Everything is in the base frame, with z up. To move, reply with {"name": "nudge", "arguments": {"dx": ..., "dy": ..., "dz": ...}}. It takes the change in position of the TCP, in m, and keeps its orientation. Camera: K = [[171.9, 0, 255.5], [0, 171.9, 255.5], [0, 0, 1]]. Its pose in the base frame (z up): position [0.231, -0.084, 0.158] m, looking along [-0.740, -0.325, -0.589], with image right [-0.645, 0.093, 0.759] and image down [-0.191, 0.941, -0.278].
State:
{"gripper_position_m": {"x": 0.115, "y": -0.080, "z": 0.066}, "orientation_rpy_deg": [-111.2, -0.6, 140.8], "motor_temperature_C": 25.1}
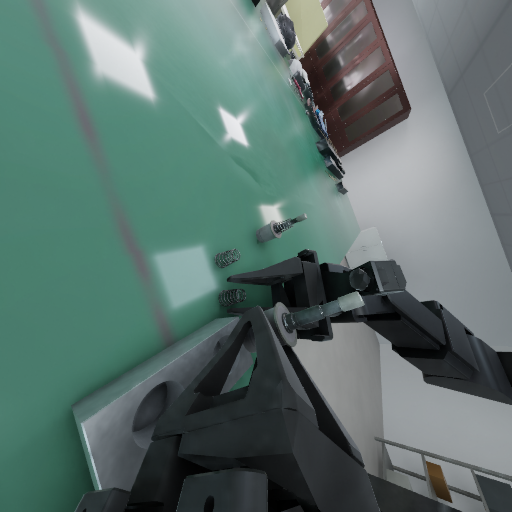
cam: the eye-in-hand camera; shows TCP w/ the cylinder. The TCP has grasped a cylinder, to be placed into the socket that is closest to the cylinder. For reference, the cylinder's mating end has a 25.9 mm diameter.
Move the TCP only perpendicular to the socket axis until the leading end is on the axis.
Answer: {"name": "nudge", "arguments": {"dx": 0.003, "dy": 0.014, "dz": 0.000}}

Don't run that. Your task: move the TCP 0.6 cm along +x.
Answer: {"name": "nudge", "arguments": {"dx": 0.006, "dy": 0.000, "dz": 0.000}}

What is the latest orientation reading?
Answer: [-111.2, -0.6, 140.8]
